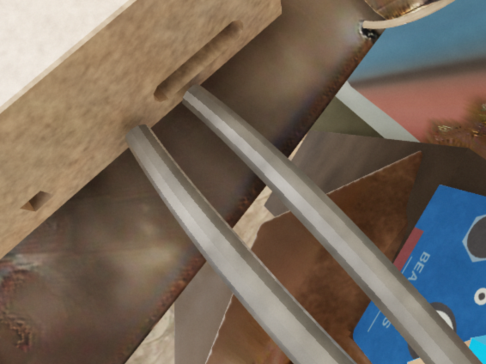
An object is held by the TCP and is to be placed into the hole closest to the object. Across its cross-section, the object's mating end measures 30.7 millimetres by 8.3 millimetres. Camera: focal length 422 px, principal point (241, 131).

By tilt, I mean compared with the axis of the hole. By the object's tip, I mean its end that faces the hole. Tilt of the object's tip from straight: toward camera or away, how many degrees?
Away, 2°
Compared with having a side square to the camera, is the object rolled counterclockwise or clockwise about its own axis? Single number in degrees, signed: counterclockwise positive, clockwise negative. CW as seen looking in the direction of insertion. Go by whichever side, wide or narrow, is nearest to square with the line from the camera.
-11
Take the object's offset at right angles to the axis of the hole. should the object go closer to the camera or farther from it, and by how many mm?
closer to the camera, 2.8 mm
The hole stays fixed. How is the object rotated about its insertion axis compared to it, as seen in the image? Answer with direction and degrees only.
clockwise 12 degrees
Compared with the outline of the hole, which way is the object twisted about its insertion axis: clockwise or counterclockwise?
It's twisted clockwise.
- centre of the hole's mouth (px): (199, 61)
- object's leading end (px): (164, 112)
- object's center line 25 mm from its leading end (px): (223, 178)
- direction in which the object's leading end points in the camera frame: [-0.65, -0.67, 0.36]
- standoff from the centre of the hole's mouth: 2.5 mm
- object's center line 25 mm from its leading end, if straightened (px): (223, 179)
